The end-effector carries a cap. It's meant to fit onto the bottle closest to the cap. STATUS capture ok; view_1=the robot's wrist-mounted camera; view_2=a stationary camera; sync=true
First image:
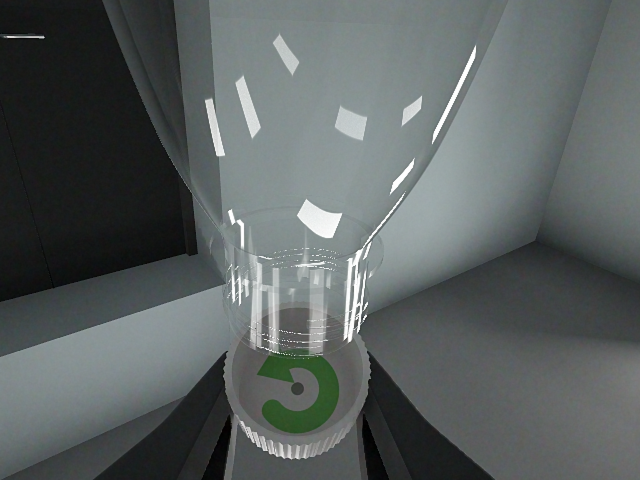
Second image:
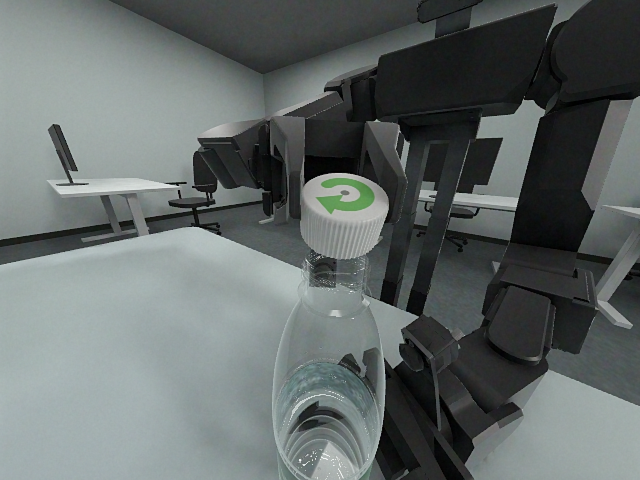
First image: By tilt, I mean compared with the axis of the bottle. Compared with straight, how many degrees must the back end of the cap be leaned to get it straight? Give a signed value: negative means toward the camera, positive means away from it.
-25°
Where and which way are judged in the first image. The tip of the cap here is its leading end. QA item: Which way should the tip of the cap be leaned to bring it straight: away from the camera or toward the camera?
The tip should be leaned 25° away from the camera.
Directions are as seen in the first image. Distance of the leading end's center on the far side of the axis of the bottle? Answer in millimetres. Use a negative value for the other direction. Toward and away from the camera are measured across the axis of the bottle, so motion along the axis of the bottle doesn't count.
-3
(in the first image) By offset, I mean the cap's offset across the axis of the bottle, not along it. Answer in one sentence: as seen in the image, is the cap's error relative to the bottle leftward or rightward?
Its error is rightward.
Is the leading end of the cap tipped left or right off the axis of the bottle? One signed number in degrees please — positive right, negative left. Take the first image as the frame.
0
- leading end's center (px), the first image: x=297, y=366
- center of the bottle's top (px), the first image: x=296, y=314
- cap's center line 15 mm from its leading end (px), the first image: x=297, y=388
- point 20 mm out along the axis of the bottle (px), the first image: x=294, y=384
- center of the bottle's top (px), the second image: x=336, y=257
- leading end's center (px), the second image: x=339, y=228
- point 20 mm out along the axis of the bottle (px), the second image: x=339, y=209
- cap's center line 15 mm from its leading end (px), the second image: x=344, y=197
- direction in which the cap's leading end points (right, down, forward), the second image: [-0.04, 0.68, 0.73]
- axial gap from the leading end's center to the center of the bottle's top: 11 mm
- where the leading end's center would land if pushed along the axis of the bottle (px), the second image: x=337, y=253
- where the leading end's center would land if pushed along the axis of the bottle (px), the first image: x=299, y=324
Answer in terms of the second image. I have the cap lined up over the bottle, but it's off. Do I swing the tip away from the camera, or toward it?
Toward the camera.
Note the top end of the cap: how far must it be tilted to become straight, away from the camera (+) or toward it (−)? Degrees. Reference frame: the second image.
25°
